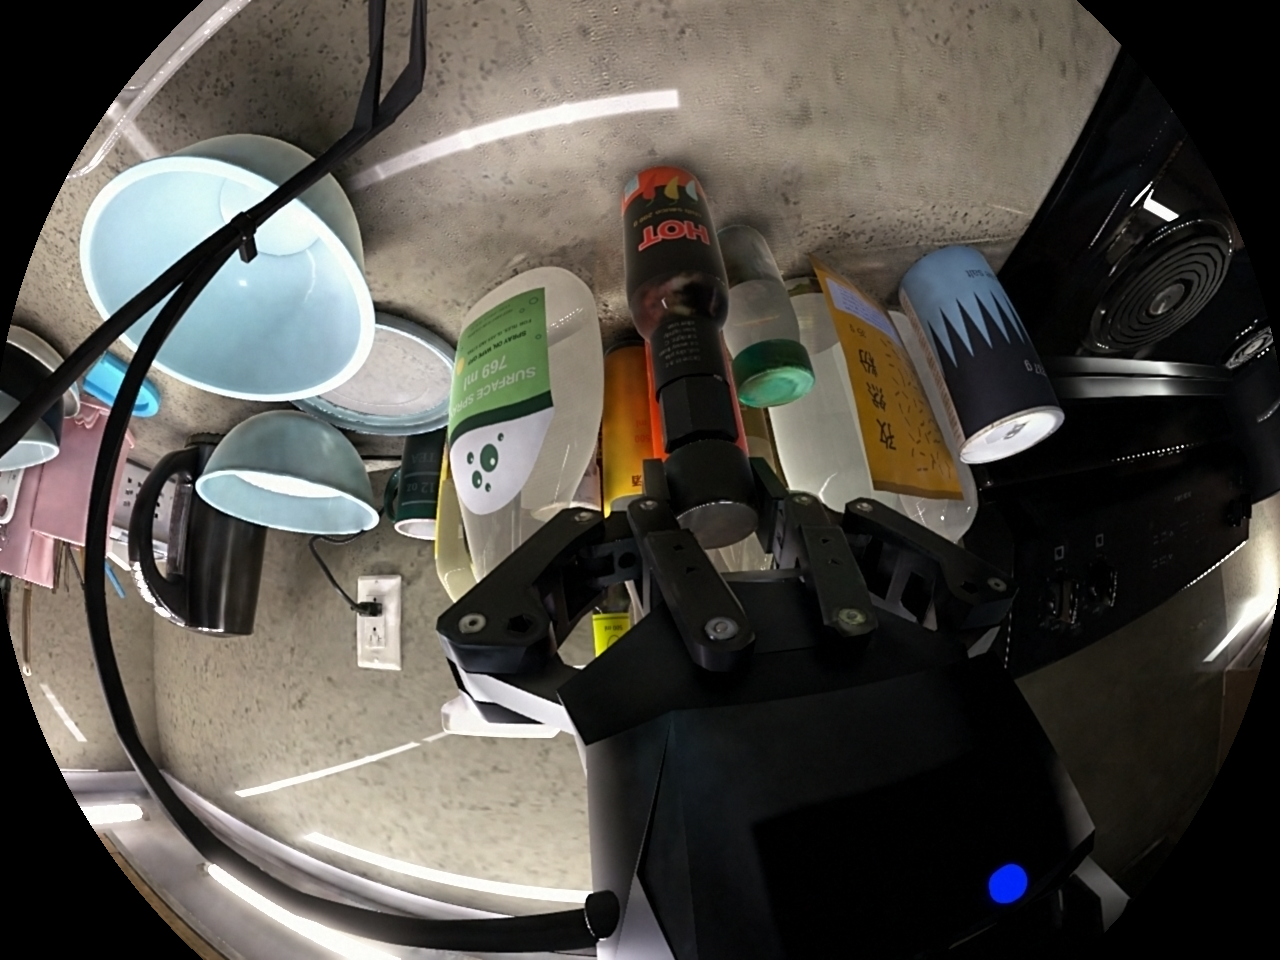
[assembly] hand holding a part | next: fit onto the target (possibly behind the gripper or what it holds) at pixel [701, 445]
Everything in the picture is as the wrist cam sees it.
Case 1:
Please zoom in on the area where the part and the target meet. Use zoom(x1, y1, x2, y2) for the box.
zoom(610, 370, 810, 570)
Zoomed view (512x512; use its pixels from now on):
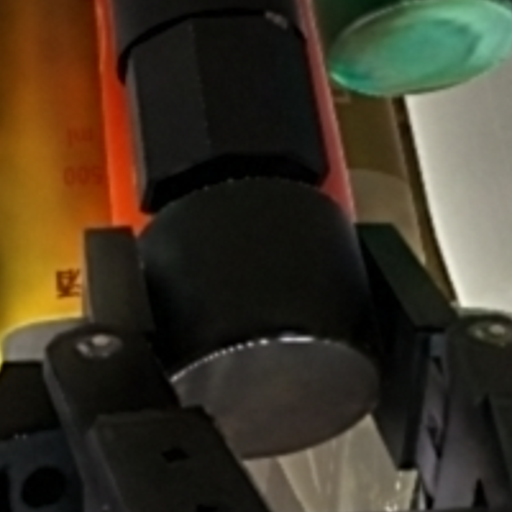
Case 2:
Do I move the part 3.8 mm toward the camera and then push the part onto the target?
No. Swing the part's tail end 2 degrees left and 18 degrees away from the camera, pivoting on its leading end. Then make that move, and slide it straight on.
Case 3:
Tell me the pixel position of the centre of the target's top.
(233, 192)
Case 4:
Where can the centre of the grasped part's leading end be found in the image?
(241, 255)
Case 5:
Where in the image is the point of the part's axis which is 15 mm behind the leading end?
(257, 339)
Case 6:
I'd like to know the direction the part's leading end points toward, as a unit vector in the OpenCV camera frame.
[-0.06, -0.79, 0.61]
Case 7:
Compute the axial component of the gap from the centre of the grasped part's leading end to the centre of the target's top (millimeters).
8.7
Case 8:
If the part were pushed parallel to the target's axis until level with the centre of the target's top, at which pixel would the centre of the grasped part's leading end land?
(234, 201)
